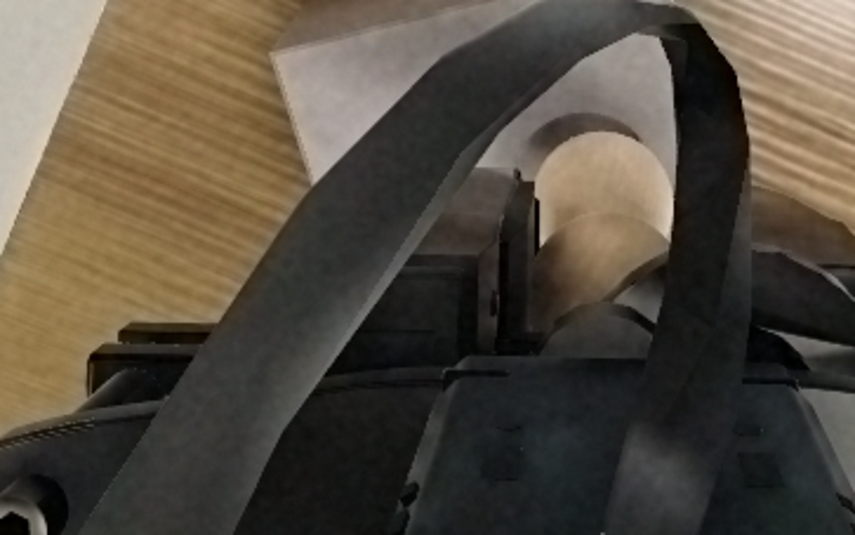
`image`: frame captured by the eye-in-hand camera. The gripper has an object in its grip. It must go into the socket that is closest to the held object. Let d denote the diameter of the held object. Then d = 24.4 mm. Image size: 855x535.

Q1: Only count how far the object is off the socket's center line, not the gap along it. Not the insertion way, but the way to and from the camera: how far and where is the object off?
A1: 3.6 mm too close to the camera
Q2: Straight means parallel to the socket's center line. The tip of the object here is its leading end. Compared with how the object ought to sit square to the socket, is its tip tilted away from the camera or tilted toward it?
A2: Away from the camera
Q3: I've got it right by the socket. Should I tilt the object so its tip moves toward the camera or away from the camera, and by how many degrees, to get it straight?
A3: Tip toward the camera, 15.8°
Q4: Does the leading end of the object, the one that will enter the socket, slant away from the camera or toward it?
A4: away
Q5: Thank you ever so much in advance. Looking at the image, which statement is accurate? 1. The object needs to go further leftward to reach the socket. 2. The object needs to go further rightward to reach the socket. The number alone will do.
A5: 1
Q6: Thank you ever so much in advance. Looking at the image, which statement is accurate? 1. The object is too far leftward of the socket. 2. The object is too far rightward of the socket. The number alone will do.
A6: 2
